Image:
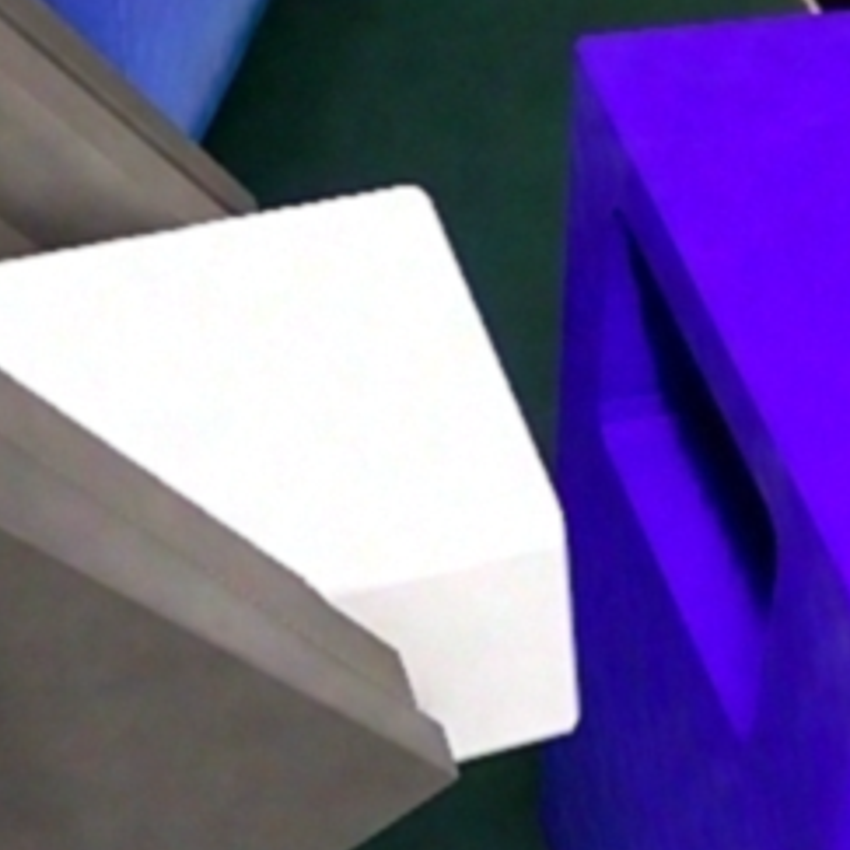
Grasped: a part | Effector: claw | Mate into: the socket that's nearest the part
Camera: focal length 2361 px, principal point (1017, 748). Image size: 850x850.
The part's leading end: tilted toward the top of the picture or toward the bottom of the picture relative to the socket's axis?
up
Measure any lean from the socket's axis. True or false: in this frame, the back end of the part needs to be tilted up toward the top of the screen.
True
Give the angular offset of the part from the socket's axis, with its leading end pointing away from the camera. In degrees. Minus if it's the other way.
-4
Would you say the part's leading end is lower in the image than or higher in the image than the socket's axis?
higher
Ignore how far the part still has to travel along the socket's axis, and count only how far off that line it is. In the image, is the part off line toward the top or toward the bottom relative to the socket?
Toward the top
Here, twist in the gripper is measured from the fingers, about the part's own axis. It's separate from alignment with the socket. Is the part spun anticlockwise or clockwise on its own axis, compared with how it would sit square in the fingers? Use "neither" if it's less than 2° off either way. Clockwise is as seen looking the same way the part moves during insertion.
neither
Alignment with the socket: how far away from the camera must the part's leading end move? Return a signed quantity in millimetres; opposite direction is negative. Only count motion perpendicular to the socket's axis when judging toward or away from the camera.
+2.5
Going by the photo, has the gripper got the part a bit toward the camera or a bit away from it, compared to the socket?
A bit toward the camera, 2.5 mm.
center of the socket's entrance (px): (679, 475)
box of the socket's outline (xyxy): [597, 191, 781, 759]
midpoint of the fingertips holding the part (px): (217, 539)
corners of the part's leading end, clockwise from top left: (419, 167), (568, 517), (585, 744), (449, 406)
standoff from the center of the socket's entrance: 14.0 mm
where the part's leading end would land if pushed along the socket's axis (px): (679, 426)
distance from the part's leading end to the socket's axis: 4.5 mm
